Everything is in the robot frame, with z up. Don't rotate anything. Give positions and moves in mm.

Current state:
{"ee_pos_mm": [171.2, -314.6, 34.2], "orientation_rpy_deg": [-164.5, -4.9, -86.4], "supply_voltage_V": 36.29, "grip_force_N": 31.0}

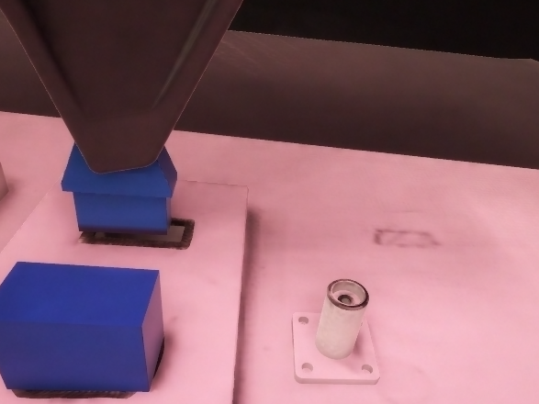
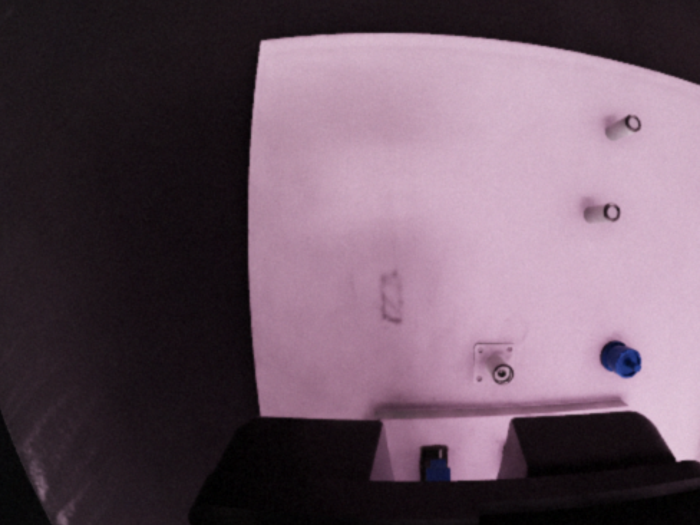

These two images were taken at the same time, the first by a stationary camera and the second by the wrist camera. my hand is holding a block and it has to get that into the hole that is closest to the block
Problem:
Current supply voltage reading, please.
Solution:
36.29 V
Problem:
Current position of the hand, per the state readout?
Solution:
[171.2, -314.6, 34.2]
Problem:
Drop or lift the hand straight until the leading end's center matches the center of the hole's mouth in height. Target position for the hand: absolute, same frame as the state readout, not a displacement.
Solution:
[171.2, -314.6, 31.8]
